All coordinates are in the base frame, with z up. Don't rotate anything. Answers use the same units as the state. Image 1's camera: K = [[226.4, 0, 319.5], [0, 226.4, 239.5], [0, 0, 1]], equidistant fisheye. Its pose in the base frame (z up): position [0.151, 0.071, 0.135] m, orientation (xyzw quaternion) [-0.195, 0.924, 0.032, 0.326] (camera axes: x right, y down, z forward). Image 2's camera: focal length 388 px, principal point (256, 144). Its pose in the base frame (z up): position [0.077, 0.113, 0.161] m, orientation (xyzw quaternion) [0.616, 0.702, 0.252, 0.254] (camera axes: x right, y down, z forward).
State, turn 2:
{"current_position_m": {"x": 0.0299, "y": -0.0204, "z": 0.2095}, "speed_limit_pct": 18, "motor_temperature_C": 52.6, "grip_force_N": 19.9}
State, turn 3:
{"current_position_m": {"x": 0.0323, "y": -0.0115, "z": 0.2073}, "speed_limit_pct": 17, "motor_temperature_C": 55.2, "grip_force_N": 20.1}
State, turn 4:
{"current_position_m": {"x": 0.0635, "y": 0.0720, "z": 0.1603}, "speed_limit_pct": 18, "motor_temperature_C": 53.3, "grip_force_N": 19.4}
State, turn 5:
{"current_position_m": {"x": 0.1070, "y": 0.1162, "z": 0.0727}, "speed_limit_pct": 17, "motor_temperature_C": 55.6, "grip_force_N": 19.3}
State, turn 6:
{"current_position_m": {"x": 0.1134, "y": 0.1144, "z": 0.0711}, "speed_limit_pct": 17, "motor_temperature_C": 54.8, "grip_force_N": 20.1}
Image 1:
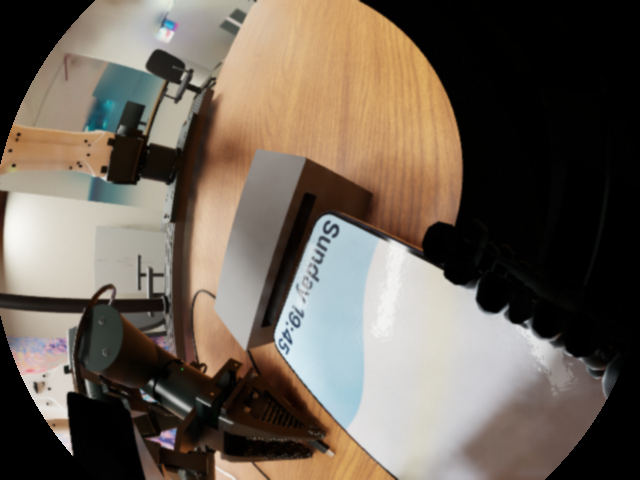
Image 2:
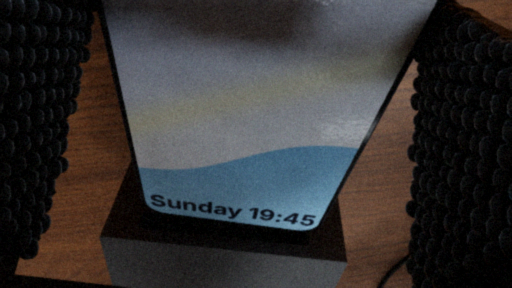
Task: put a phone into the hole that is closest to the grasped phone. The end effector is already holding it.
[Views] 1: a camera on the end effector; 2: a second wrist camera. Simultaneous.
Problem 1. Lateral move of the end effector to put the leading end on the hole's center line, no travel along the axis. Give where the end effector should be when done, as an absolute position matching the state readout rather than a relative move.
{"x": 0.1134, "y": 0.1120, "z": 0.0714}
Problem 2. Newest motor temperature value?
54.8 C
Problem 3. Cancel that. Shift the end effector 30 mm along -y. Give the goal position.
{"x": 0.1134, "y": 0.0844, "z": 0.0711}
